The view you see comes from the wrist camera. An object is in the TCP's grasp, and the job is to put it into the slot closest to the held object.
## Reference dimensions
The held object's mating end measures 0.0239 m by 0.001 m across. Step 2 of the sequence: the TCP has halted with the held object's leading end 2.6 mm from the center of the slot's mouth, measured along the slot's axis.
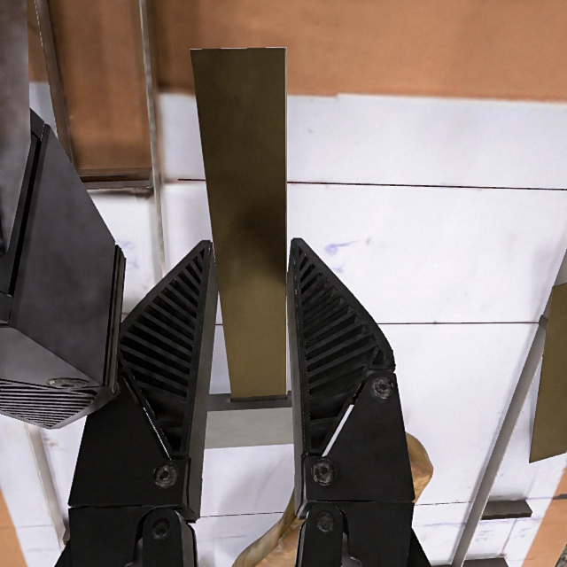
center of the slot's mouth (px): (258, 398)
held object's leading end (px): (259, 395)
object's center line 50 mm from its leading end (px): (254, 305)
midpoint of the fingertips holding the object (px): (251, 265)
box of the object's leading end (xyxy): [231, 393, 287, 397]
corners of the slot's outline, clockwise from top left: (229, 398), (287, 395), (287, 399), (229, 402)
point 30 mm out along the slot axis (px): (260, 364)
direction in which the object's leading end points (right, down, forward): [0.01, 0.80, 0.60]
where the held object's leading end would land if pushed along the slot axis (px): (259, 398)
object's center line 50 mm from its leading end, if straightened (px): (262, 330)
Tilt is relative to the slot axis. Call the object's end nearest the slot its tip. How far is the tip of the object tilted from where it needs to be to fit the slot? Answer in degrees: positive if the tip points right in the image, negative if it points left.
+3.9°
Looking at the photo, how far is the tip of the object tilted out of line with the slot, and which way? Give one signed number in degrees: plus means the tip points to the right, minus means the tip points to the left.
3.9°
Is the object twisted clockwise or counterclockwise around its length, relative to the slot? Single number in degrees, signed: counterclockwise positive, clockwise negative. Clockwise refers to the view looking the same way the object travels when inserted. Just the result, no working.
-1.2
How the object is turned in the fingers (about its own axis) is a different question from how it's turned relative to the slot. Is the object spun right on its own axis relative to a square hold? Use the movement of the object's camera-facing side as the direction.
yes
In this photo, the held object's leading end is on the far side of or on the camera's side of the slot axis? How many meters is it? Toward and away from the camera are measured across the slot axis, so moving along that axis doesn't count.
far side, 0.0003 m
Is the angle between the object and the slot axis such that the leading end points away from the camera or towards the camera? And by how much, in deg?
towards, 13.2 degrees
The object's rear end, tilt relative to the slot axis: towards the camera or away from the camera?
away
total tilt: 13.8 degrees
